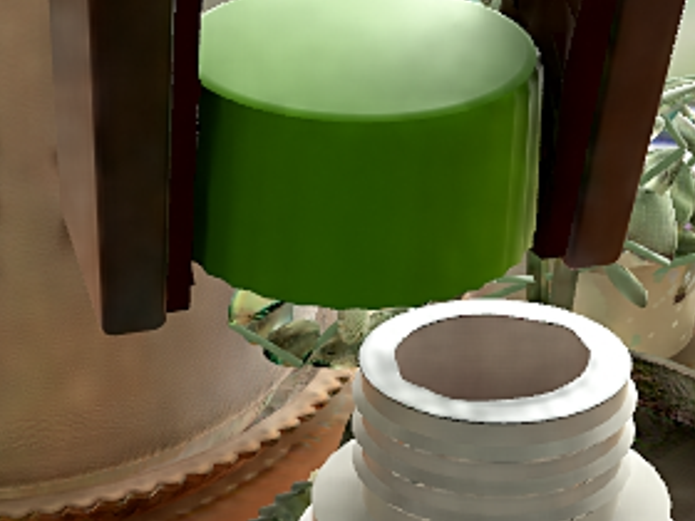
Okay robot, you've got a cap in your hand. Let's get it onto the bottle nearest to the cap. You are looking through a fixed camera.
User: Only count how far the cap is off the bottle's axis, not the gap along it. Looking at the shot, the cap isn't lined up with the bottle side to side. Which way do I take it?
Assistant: Right
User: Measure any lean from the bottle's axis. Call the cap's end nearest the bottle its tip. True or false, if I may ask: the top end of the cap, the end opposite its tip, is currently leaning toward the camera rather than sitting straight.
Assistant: True
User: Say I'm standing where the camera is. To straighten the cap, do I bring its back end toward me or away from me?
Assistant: Away
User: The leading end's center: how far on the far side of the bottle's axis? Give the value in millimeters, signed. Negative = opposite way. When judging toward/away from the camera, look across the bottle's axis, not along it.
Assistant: -5
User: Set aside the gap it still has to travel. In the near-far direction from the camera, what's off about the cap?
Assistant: It's too near the camera.
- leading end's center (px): [353, 219]
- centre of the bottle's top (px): [494, 357]
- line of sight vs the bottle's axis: 63 deg
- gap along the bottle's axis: 16 mm
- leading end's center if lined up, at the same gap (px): [499, 199]
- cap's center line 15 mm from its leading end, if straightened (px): [352, 53]
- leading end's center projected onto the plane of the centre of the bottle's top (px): [354, 379]
